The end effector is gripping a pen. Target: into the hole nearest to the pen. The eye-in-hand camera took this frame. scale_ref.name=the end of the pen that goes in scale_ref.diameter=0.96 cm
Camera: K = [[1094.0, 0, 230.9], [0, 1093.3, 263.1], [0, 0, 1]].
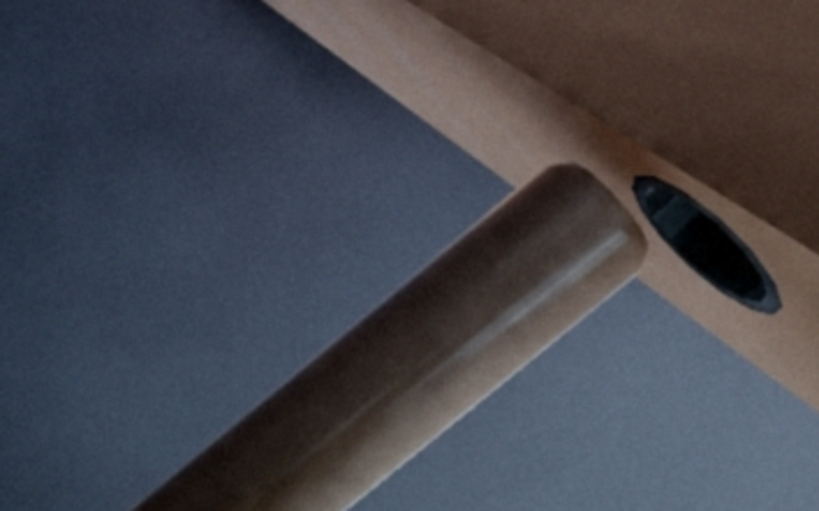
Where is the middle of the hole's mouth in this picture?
(703, 244)
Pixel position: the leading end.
(606, 206)
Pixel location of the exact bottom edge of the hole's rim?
(762, 301)
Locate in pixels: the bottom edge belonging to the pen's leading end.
(656, 259)
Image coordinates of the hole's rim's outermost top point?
(646, 189)
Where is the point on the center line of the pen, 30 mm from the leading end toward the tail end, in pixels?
(268, 482)
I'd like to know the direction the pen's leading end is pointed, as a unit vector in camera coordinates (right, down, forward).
[0.76, -0.64, -0.07]
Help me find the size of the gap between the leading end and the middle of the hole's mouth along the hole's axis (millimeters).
3 mm
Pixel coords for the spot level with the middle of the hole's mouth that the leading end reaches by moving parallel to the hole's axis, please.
(642, 173)
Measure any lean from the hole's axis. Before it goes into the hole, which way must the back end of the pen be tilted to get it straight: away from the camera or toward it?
The back end must be tilted 2° toward the camera.
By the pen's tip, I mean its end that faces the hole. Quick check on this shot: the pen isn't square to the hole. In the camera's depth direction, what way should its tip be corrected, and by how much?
Away from the camera, 2°
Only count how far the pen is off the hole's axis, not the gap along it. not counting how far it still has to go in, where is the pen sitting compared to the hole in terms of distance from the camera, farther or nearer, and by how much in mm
nearer, 2 mm
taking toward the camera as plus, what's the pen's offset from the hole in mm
+2 mm
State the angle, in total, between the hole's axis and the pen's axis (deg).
4 deg
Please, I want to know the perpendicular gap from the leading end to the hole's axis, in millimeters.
7 mm
